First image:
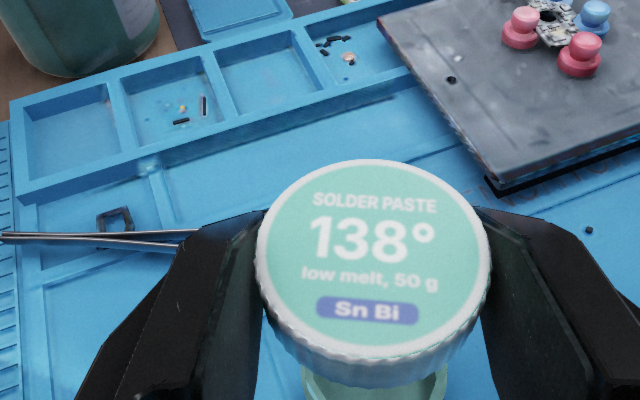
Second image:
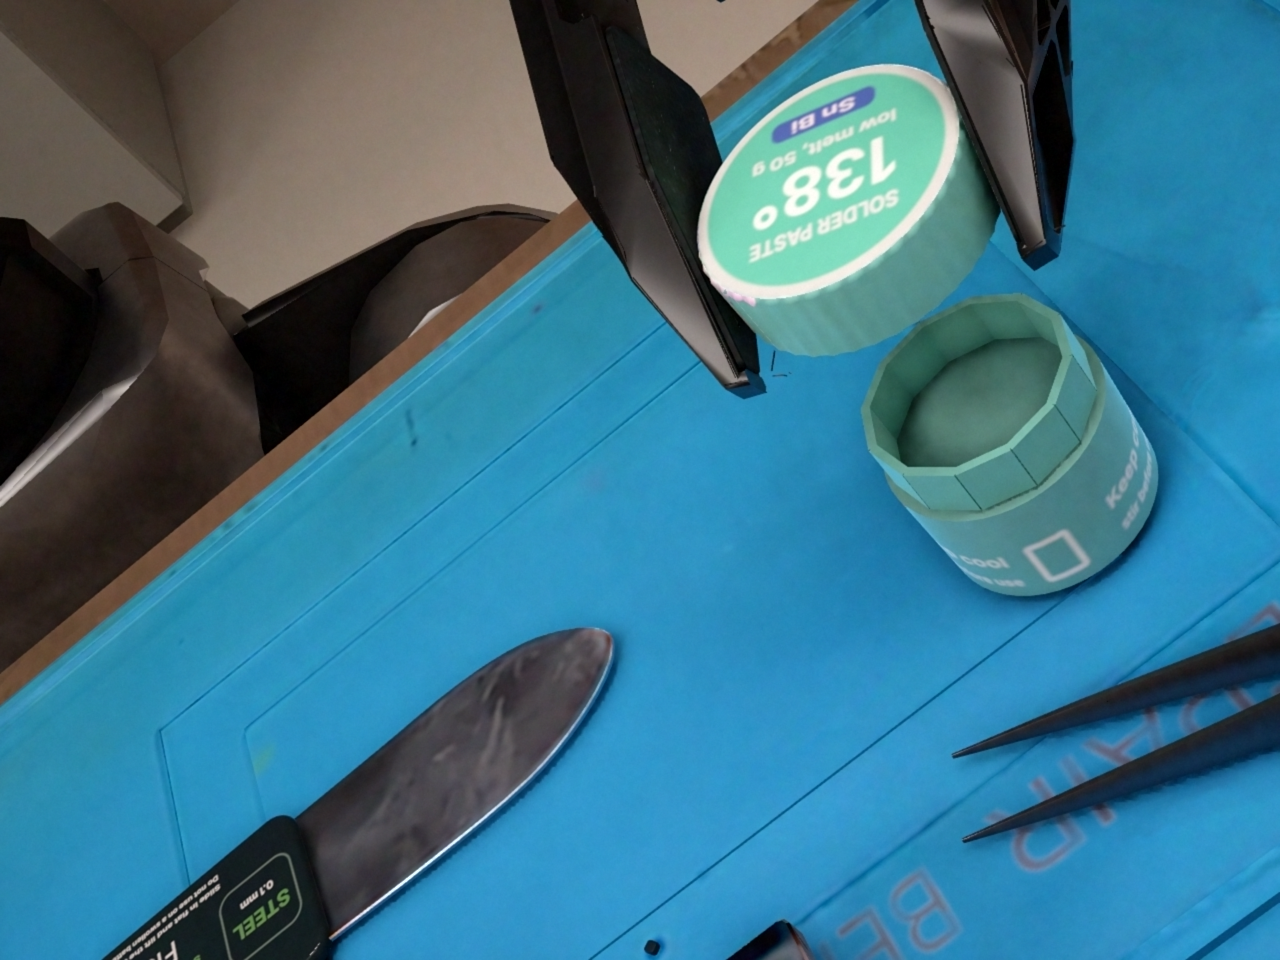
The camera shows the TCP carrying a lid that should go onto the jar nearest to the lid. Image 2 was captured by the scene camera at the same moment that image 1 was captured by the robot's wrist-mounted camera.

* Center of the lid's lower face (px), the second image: [868, 237]
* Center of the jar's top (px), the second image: [963, 383]
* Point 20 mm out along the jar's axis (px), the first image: [378, 319]
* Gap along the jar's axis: 33 mm
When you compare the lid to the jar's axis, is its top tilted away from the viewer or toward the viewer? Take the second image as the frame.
Toward
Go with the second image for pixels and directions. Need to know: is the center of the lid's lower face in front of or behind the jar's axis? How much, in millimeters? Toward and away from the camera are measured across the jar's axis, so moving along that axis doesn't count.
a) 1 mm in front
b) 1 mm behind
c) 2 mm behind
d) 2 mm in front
d
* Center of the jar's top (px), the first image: [374, 355]
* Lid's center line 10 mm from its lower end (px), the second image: [831, 188]
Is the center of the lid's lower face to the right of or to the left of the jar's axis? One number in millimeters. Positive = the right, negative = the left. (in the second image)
1
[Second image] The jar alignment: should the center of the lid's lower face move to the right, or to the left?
Left
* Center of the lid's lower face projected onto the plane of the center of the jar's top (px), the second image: [978, 386]
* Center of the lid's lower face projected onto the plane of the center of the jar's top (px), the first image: [365, 346]
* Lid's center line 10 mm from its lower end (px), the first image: [370, 252]
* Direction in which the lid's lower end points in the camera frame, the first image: [0.04, 0.61, 0.79]
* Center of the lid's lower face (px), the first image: [369, 282]
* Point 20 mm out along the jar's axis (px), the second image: [897, 294]
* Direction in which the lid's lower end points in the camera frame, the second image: [0.54, 0.53, 0.65]
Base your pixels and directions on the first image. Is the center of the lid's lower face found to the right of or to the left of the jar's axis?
Left
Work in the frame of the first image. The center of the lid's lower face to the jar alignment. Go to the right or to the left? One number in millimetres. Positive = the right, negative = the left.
2
